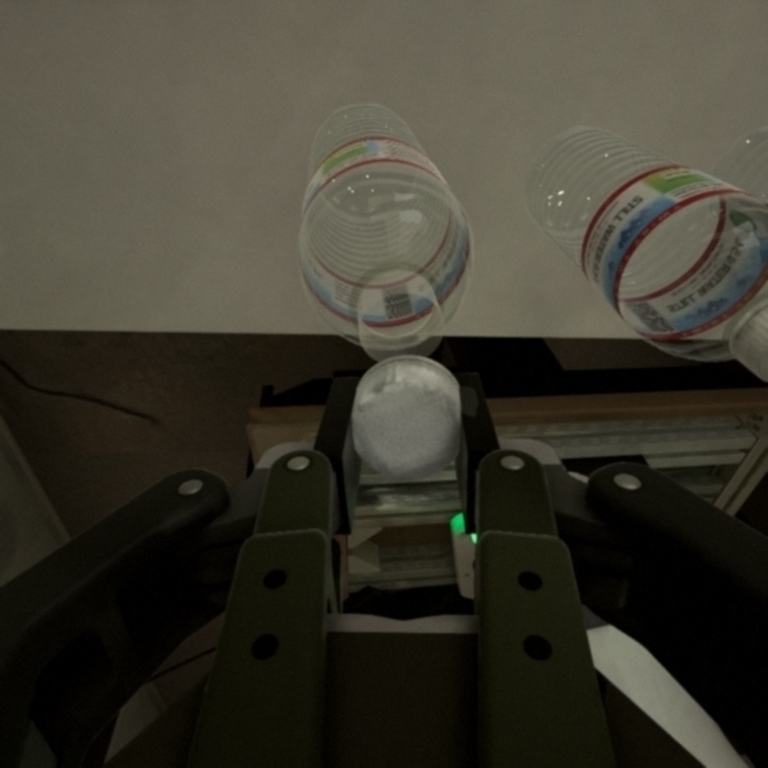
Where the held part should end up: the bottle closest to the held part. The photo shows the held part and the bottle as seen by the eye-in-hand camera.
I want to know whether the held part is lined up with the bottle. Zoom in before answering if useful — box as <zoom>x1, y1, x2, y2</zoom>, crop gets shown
<zoom>260, 190, 560, 490</zoom>
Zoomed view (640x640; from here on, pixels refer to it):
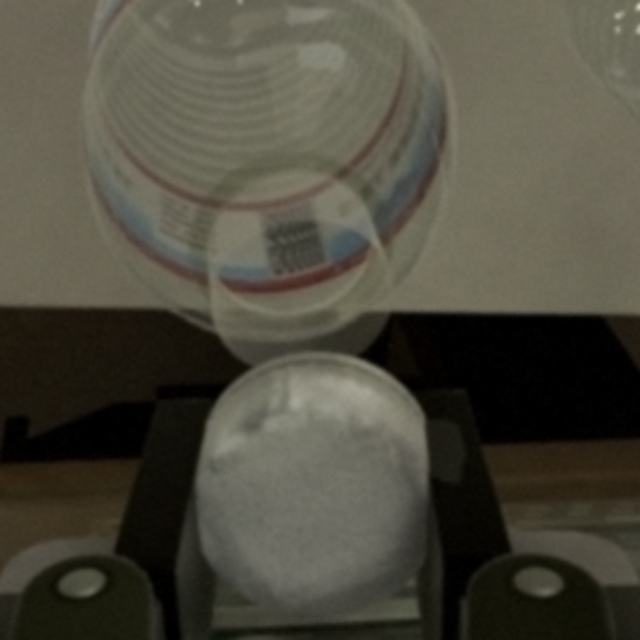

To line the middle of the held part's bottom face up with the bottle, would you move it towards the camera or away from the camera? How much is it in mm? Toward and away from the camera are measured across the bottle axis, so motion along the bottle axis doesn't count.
9 mm towards

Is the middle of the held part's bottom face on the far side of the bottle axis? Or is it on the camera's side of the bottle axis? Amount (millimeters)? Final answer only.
9 mm to the far side

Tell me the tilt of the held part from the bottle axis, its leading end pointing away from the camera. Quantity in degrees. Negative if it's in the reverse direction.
+14

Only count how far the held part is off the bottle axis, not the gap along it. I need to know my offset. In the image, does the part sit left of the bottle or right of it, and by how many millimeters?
Left of it, 2 mm

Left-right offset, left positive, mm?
2 mm

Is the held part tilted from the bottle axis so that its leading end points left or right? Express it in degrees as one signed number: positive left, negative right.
-7

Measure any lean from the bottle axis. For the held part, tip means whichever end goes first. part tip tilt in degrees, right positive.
7

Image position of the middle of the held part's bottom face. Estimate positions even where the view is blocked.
(316, 458)

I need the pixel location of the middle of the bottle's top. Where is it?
(291, 252)

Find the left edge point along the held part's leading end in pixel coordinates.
(205, 474)

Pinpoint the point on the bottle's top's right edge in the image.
(393, 230)

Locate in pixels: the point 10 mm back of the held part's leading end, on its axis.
(314, 500)

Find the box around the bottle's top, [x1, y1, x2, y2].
[188, 156, 393, 337]

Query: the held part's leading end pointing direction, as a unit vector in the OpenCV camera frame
[0.07, -0.44, 0.89]

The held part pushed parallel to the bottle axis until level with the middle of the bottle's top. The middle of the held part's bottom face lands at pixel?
(287, 307)

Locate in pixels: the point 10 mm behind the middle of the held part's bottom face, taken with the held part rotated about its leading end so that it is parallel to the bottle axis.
(327, 514)

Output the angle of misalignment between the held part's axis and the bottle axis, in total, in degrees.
15

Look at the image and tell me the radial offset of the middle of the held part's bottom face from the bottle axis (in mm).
9
